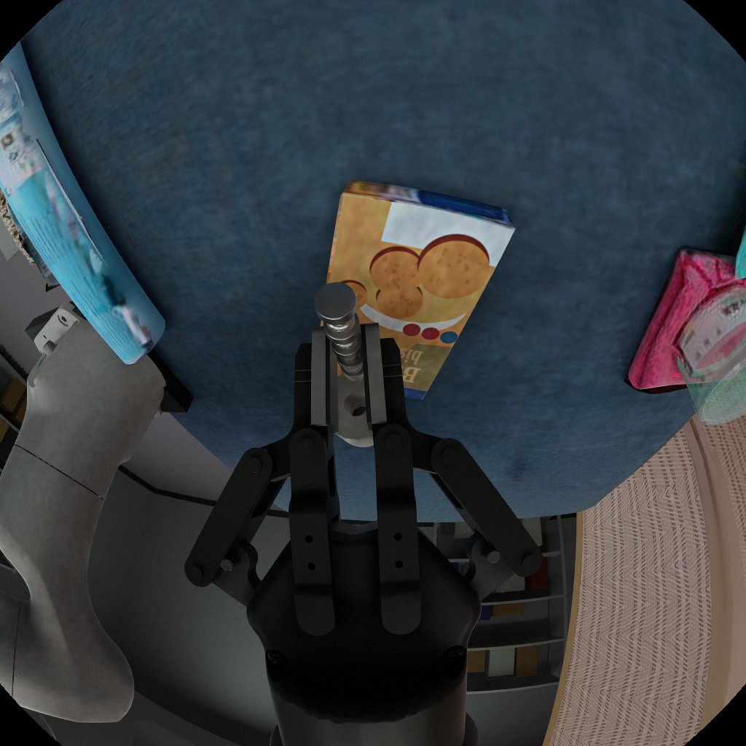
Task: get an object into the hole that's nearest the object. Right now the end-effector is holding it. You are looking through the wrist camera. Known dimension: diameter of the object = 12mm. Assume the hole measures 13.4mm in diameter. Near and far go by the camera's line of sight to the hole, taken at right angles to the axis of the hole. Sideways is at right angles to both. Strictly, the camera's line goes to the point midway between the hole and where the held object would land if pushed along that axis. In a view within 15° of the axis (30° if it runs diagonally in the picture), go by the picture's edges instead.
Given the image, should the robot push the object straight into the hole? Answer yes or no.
No. Swing the object's rear end 3.8 deg farther from the camera, pivoting on its leading end. Shift the object 6.9 mm left and 9.1 mm closer to the camera. Then slide it straight in.

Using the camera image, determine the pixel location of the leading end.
(355, 373)

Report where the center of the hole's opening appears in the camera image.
(355, 404)

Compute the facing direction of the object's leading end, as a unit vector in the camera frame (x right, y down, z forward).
[0.02, 0.25, 0.97]

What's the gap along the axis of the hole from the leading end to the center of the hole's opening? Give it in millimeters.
Unclear from nearly end-on: about 15 to 35 mm. A side view would help.

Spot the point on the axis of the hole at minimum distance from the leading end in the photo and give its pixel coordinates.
(350, 394)

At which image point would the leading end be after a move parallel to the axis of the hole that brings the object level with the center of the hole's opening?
(360, 385)
